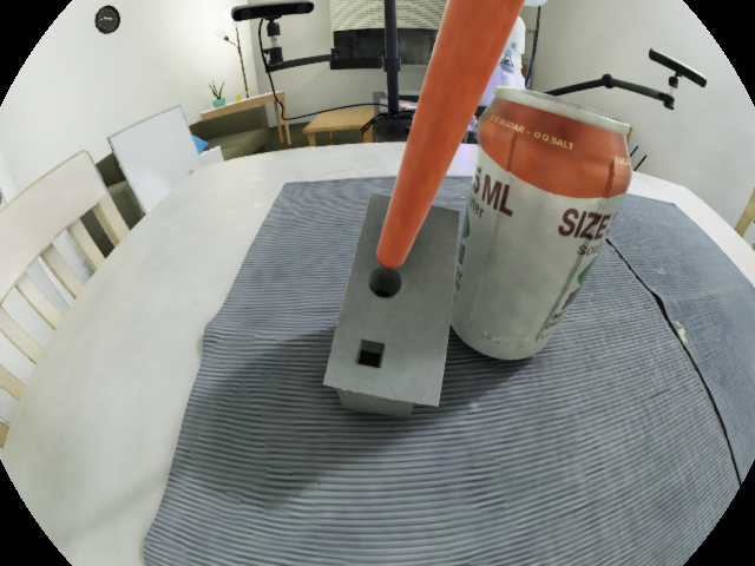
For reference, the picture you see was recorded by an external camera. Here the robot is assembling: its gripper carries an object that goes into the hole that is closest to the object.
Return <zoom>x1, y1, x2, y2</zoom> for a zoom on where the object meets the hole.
<zoom>330, 200, 450, 320</zoom>
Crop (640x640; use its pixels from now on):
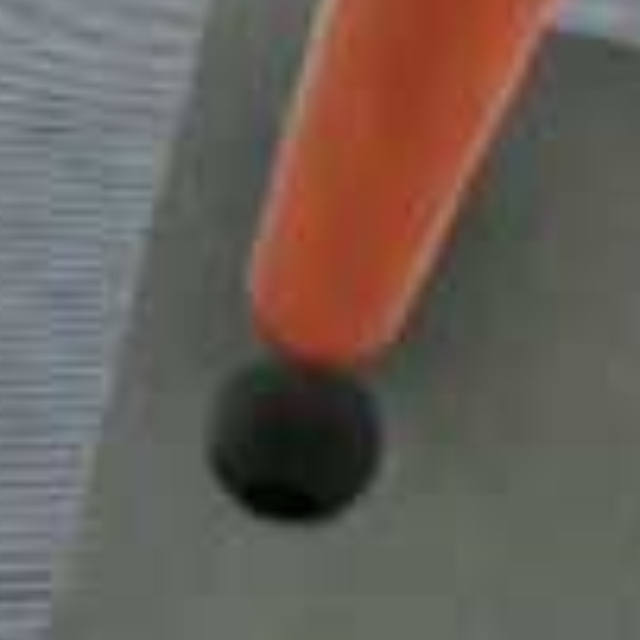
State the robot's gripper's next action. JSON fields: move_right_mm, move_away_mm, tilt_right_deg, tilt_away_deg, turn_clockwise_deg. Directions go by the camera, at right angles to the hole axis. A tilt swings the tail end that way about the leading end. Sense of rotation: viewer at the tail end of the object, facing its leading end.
{"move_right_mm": -0.1, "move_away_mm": -4.4, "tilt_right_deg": -5, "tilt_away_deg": -1, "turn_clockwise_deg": 0}
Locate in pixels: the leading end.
(322, 300)
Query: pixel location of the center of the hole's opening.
(294, 437)
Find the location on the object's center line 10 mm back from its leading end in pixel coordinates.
(359, 202)
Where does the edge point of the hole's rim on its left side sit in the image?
(205, 420)
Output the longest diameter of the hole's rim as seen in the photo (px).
180
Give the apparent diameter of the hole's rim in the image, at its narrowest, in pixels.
165
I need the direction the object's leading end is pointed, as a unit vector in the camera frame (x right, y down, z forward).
[-0.13, 0.37, 0.92]
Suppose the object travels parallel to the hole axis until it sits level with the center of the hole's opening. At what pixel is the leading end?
(309, 365)
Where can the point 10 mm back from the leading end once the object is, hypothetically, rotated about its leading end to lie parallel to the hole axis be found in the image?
(341, 200)
